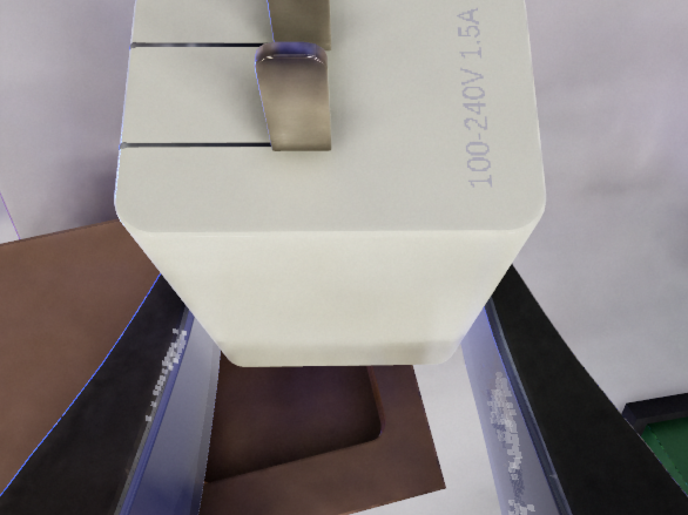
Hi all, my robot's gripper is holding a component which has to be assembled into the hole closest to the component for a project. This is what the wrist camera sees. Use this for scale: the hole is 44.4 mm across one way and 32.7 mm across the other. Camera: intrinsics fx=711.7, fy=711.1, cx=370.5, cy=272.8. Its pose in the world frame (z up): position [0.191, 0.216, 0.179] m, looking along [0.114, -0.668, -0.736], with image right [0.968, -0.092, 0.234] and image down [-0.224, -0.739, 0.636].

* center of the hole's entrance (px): [274, 387]
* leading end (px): [340, 284]
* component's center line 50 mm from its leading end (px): [334, 163]
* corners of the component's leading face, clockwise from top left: [229, 208], [448, 207], [457, 364], [221, 367]
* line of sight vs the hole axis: 9°
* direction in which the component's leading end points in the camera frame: [-0.03, 0.32, 0.95]
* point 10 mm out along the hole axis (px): [270, 380]
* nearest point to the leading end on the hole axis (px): [262, 368]
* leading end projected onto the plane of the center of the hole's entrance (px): [339, 314]
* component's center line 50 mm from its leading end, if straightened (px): [342, 174]

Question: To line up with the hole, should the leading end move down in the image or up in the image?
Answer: down

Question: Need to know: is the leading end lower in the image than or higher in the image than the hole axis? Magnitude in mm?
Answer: higher, 16.5 mm

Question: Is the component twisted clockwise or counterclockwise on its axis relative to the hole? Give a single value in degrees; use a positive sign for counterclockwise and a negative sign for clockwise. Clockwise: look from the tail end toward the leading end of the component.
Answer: -13

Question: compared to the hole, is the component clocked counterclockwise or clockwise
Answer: clockwise

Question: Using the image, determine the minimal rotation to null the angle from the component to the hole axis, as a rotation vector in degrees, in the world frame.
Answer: [2, 0, -1]

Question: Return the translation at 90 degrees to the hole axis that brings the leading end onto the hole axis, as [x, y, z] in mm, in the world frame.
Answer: [-17.7, -6.6, 10.6]

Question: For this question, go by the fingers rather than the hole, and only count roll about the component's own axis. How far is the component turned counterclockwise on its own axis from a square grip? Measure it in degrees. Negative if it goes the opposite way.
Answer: 0

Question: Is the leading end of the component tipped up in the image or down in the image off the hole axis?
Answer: down

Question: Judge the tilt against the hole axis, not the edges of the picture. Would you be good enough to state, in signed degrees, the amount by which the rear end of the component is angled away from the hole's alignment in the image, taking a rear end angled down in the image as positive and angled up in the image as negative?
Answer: -2°

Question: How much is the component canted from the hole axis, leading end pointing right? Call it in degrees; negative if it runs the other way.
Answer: +1

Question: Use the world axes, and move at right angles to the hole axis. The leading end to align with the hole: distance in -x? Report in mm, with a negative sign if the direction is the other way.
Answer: +17.7
